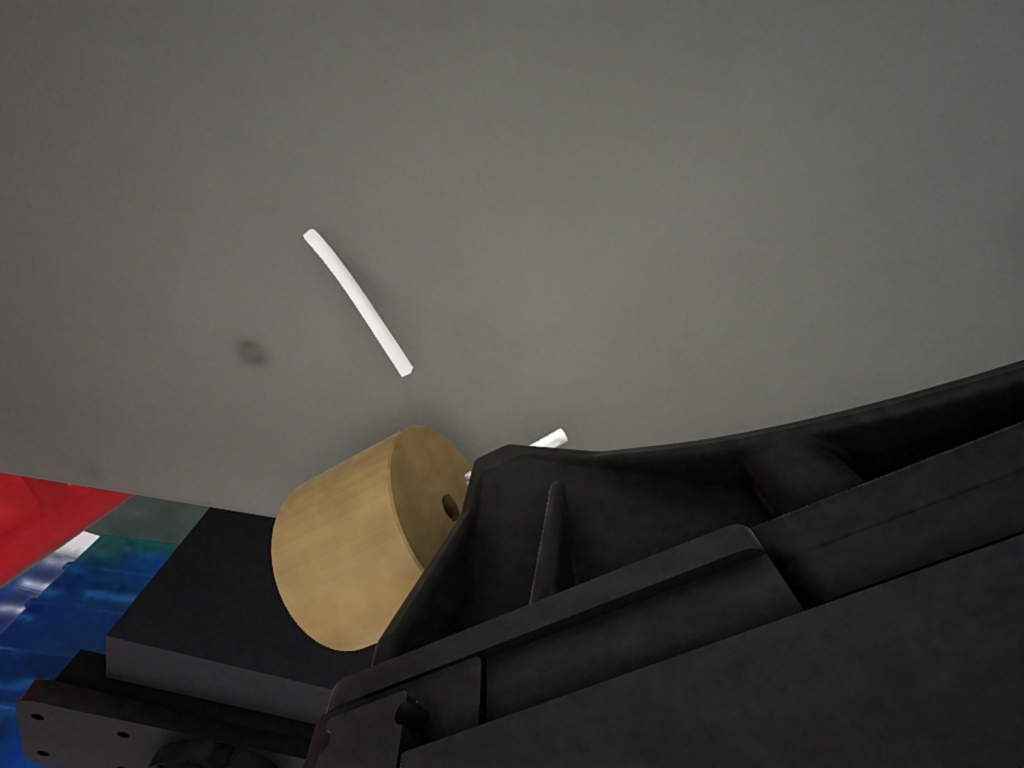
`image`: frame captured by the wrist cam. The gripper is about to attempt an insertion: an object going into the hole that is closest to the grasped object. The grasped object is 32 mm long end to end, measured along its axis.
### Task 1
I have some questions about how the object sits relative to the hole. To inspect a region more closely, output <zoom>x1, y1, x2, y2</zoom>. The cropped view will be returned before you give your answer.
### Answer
<zoom>390, 450, 490, 550</zoom>
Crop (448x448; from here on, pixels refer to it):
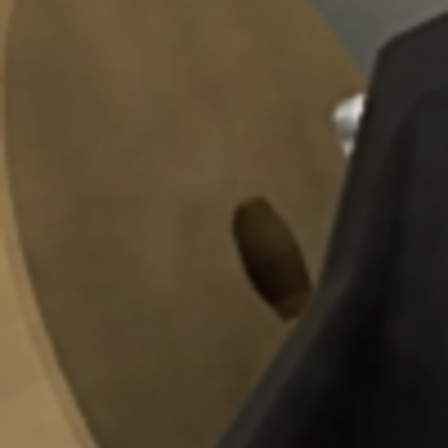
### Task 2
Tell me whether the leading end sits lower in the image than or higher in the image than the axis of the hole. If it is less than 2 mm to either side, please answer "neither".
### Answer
Higher
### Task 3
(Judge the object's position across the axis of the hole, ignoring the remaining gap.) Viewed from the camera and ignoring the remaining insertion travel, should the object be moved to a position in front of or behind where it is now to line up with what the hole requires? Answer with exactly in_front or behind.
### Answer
in_front
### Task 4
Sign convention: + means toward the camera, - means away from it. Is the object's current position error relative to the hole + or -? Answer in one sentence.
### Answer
The error is -.
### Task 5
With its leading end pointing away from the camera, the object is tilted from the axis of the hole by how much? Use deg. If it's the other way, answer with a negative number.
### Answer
-3
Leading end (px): [346, 134]
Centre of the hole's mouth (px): [272, 257]
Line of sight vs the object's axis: 67°
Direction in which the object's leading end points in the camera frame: [-0.87, 0.44, 0.23]
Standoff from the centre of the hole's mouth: 7.5 mm
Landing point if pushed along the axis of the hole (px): [253, 179]
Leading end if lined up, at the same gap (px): [368, 212]
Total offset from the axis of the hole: 5.4 mm
